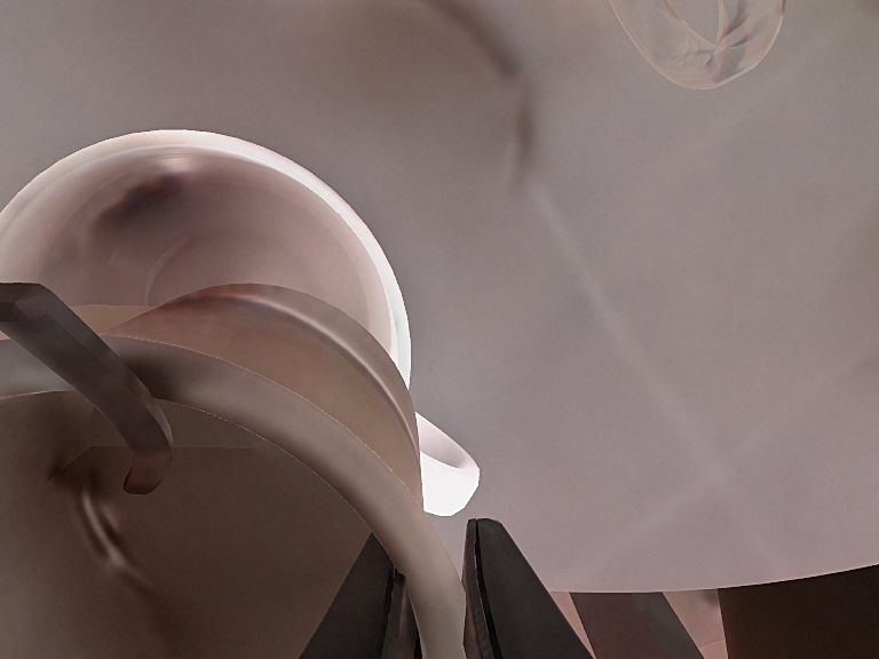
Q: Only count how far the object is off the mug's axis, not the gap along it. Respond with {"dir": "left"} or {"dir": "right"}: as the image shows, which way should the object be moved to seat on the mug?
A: {"dir": "left"}
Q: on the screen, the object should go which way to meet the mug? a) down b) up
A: b
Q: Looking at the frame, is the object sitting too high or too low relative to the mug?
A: Too low
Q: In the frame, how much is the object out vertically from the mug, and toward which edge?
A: 16.2 mm, toward the bottom edge
